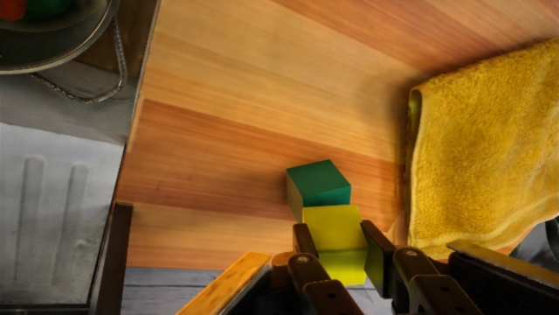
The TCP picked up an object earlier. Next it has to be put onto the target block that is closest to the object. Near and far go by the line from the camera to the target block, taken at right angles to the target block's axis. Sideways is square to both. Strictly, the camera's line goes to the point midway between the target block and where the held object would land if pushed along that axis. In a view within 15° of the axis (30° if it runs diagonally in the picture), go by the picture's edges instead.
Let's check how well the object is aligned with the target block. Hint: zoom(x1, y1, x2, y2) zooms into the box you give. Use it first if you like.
zoom(280, 120, 440, 280)
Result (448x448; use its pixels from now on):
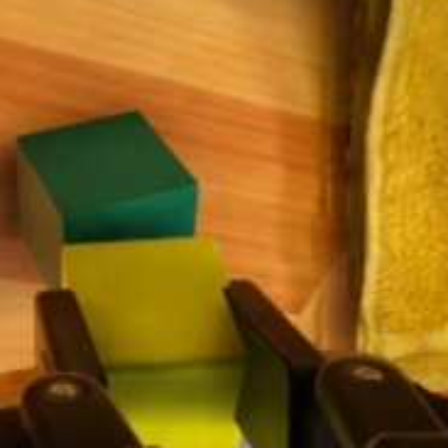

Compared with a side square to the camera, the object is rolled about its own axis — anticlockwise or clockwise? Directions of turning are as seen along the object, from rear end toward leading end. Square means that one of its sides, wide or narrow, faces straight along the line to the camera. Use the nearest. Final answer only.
Clockwise

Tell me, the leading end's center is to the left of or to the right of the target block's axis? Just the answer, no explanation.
Left

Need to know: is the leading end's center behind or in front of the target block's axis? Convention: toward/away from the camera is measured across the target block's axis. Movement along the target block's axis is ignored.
Behind

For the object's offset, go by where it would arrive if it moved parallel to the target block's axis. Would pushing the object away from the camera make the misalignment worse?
Yes

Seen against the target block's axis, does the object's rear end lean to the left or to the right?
Left

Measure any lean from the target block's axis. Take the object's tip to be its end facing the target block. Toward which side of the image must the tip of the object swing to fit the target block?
Left
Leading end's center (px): (133, 291)
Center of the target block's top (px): (131, 255)
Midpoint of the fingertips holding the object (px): (144, 326)
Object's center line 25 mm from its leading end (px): (158, 397)
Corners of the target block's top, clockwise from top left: (63, 217), (202, 183), (191, 289), (64, 324)
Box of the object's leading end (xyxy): [60, 234, 213, 344]
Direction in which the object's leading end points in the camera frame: [-0.05, -0.58, 0.81]
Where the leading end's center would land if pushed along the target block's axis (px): (120, 271)
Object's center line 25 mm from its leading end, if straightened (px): (193, 387)
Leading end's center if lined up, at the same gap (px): (144, 276)
